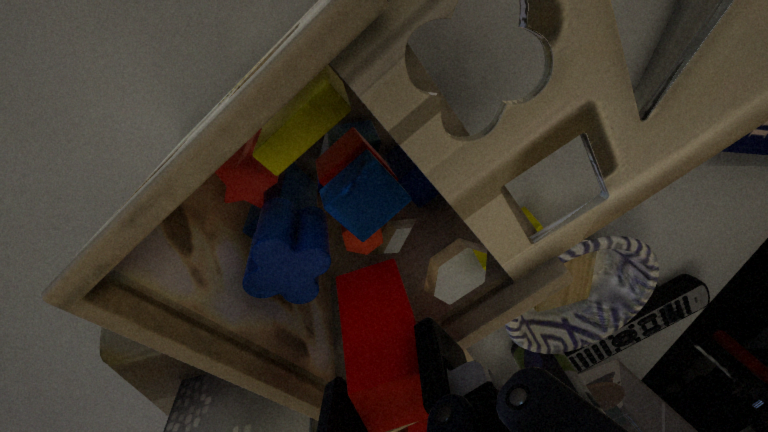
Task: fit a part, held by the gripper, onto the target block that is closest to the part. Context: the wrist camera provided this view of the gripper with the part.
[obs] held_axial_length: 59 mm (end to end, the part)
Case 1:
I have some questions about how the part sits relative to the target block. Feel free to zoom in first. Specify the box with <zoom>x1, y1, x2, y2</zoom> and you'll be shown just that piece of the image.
<zoom>200, 30, 570, 400</zoom>
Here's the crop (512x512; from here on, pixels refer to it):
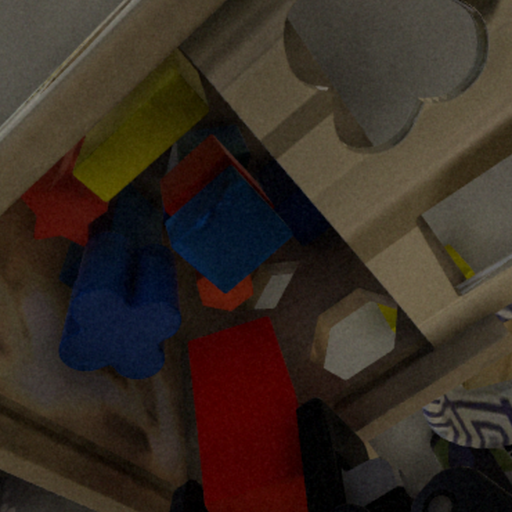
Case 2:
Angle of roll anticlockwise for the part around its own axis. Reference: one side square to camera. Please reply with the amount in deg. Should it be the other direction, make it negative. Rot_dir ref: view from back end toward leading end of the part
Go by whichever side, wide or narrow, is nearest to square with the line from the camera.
6
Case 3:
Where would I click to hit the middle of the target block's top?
[225, 288]
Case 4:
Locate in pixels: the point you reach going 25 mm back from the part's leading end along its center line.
[250, 413]
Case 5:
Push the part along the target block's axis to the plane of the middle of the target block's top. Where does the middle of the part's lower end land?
[222, 274]
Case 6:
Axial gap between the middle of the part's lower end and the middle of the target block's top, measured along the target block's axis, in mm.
52.0 mm
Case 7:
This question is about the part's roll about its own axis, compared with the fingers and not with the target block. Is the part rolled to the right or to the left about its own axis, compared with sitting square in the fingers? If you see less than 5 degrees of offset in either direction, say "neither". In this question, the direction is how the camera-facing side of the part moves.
Right
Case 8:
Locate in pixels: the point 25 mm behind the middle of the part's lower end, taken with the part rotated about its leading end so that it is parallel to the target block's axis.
[249, 413]
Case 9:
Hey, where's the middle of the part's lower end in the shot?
[238, 357]
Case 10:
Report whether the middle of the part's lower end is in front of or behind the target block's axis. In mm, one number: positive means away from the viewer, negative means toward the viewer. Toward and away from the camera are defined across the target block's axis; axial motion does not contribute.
-7.9
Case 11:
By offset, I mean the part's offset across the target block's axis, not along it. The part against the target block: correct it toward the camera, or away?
away
